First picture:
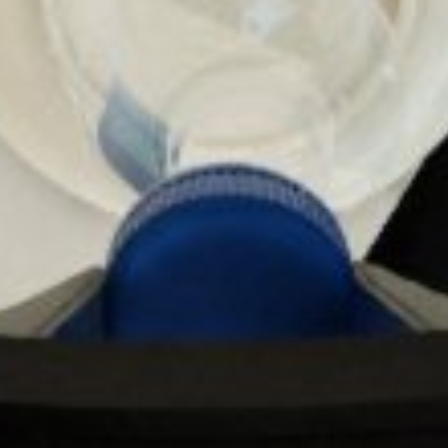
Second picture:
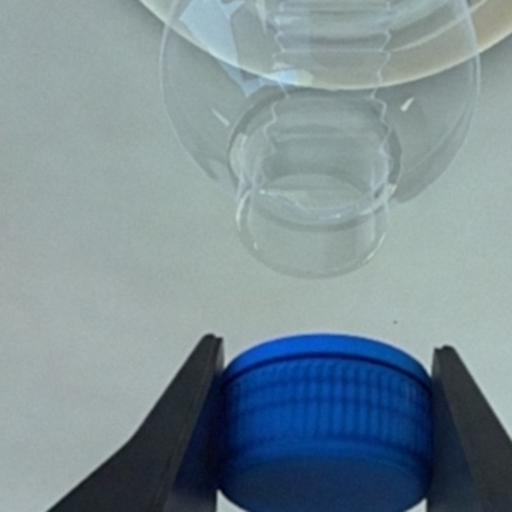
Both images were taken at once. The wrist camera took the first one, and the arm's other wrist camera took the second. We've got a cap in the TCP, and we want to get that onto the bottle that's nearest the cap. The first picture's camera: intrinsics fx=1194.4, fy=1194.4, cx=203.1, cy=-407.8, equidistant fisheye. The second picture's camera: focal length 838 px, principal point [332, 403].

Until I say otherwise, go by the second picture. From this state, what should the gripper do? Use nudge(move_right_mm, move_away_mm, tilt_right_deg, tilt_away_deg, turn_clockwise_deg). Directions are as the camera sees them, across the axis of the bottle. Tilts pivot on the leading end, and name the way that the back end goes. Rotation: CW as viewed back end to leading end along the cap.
nudge(-3.9, -0.9, -2, -8, 0)
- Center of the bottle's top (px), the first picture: [249, 180]
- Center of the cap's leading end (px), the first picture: [229, 273]
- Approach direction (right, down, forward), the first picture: [0.00, 0.09, 1.00]
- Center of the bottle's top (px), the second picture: [310, 226]
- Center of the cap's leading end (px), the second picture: [325, 390]
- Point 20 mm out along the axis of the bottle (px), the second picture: [305, 312]
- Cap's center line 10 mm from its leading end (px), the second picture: [324, 451]
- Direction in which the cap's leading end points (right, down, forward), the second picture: [0.01, -0.88, 0.47]
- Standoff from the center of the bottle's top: 34.7 mm
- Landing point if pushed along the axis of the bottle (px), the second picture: [332, 231]
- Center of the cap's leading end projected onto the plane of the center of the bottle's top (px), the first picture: [225, 176]

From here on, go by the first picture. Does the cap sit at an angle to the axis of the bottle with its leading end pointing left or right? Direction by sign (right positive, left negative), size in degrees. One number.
1

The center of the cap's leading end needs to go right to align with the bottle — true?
Yes

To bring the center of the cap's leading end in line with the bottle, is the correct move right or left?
Right
